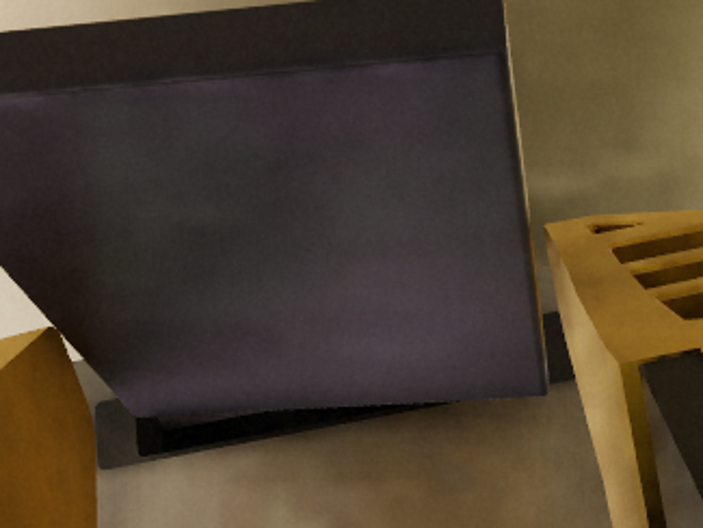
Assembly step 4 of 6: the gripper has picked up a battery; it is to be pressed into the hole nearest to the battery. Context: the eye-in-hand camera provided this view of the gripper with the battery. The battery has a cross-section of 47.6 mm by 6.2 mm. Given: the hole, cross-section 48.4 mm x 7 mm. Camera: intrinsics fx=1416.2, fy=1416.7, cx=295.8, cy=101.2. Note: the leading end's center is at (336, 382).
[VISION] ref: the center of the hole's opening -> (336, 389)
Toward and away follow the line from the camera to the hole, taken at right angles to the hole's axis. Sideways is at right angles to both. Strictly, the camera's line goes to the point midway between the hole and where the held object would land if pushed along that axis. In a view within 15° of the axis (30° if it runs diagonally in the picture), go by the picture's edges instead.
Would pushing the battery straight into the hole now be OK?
No. Turn the battery 8° counterclockwise, as seen from its rear end. Then push it straight in.
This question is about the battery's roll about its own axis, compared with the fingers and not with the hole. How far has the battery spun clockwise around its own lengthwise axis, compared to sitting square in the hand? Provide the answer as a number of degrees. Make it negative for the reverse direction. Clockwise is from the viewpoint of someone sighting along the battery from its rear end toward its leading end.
9
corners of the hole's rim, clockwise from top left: (134, 400), (536, 321), (549, 378), (138, 457)
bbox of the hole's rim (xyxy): [134, 321, 549, 457]
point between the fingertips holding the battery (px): (314, 338)
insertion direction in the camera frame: [0.20, 0.50, 0.84]
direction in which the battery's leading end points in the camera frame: [0.19, 0.51, 0.84]
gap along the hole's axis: 2.9 mm
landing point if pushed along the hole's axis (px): (340, 391)
